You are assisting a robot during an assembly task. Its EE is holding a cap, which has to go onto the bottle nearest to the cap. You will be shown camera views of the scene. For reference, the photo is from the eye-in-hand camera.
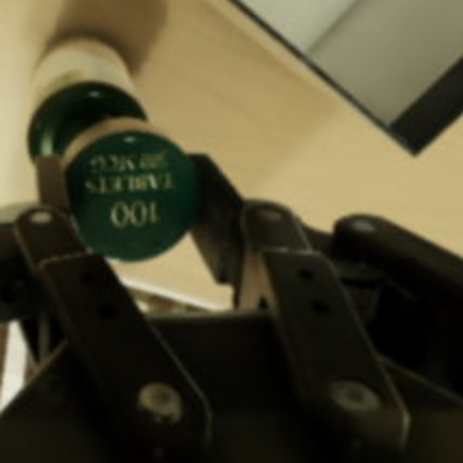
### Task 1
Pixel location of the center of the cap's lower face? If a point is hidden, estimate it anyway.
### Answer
(122, 180)
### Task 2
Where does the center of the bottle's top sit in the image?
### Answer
(93, 169)
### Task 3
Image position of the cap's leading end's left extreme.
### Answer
(58, 193)
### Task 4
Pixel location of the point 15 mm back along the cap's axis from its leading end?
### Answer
(130, 201)
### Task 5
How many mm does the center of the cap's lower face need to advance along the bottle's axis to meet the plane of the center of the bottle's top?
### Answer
32.2 mm
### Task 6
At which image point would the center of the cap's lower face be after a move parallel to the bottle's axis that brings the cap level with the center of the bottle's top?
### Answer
(111, 136)
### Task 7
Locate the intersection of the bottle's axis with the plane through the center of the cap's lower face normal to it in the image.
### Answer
(101, 217)
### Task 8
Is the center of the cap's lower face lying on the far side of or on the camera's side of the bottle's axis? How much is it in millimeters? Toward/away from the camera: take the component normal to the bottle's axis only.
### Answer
Camera's side, 11.3 mm
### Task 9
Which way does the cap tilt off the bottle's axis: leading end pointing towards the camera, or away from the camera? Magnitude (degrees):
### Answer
Away, 6 degrees
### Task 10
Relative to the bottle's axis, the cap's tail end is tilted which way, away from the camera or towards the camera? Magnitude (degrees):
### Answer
Towards, 6 degrees
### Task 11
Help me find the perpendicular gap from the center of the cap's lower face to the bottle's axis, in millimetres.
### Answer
14.2 mm
